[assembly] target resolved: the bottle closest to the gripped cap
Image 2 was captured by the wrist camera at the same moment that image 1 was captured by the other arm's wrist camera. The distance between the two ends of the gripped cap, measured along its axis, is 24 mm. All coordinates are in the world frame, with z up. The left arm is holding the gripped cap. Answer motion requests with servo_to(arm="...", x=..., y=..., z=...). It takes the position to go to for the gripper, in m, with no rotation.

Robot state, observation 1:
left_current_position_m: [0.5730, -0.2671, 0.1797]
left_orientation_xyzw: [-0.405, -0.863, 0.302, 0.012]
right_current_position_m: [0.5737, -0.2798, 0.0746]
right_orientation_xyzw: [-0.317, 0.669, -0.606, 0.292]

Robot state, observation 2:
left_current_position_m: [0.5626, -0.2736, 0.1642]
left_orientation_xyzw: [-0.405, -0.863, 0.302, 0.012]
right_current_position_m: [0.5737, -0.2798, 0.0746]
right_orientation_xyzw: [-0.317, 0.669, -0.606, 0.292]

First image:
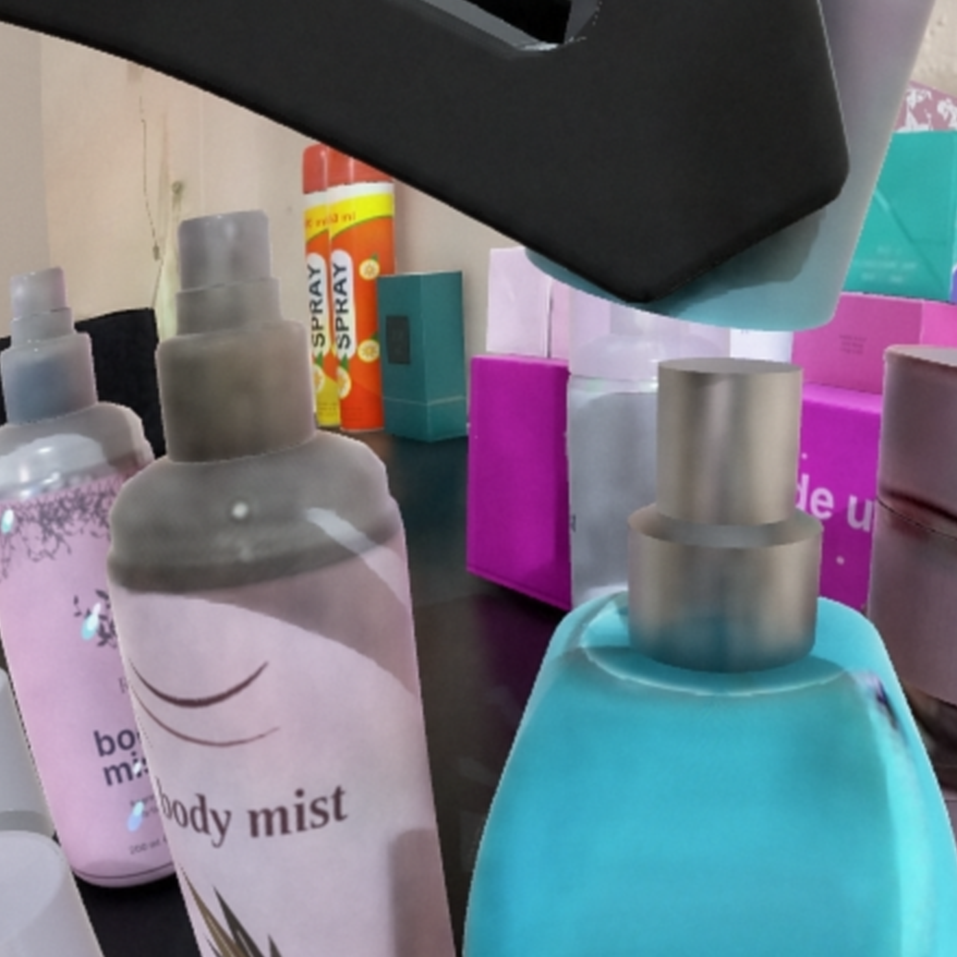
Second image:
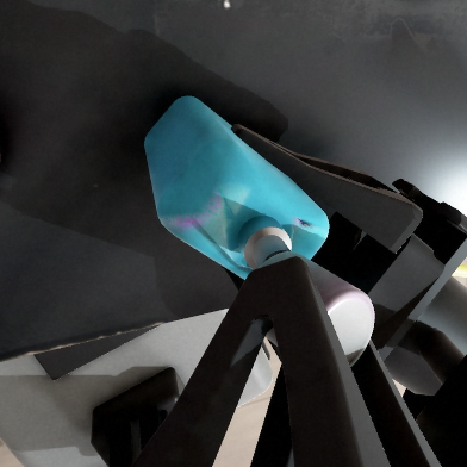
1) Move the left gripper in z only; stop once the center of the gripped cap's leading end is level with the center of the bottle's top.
servo_to(arm="left", x=0.5626, y=-0.2736, z=0.1576)

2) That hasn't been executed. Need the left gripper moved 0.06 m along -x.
servo_to(arm="left", x=0.5026, y=-0.2736, z=0.1642)
